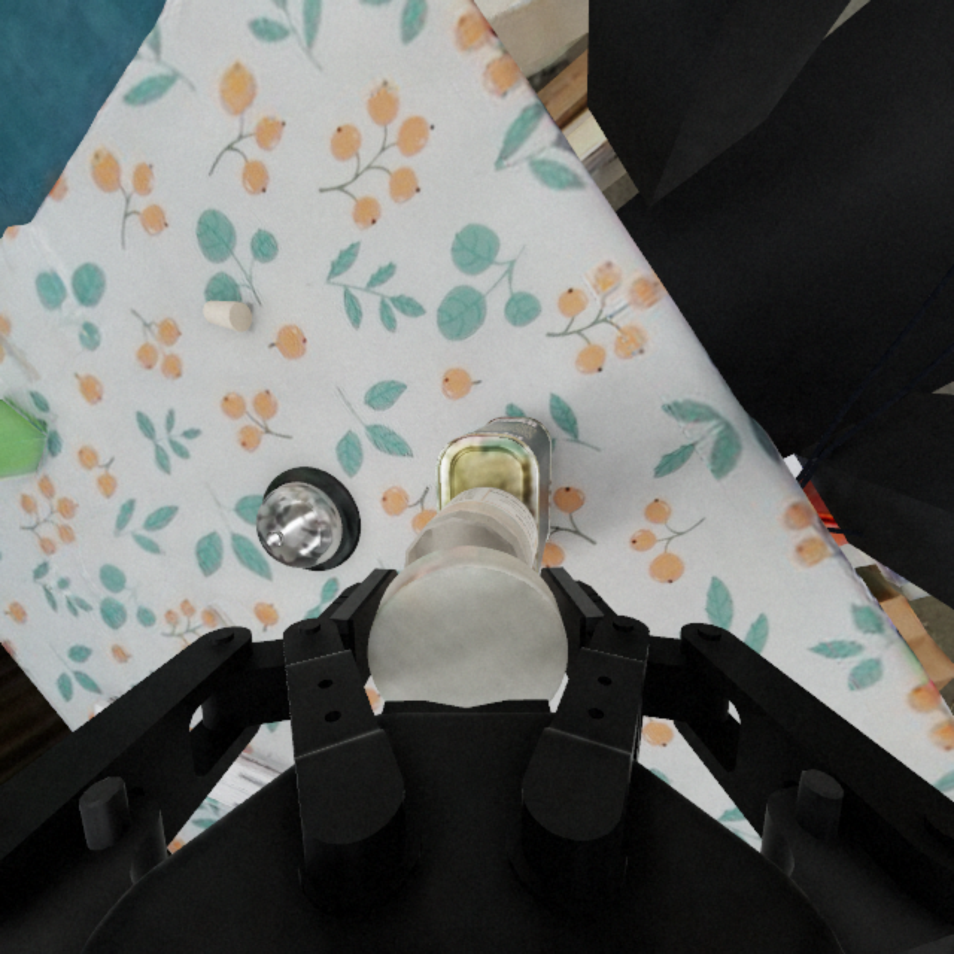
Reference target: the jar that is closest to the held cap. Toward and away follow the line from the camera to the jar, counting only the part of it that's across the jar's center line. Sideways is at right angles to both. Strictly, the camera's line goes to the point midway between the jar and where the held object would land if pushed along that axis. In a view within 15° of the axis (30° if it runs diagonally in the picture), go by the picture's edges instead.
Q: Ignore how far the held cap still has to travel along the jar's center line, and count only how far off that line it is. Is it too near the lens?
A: Yes
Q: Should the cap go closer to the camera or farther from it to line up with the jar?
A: Farther
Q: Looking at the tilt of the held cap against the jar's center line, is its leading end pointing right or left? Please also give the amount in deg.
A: 13 degrees left
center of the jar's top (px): (462, 578)
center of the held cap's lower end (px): (468, 631)
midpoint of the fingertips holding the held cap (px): (469, 596)
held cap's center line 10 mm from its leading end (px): (468, 652)
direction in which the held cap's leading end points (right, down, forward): [-0.01, -0.25, 0.97]
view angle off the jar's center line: 30 degrees
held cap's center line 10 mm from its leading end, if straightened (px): (459, 651)
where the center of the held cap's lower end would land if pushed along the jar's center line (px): (492, 577)
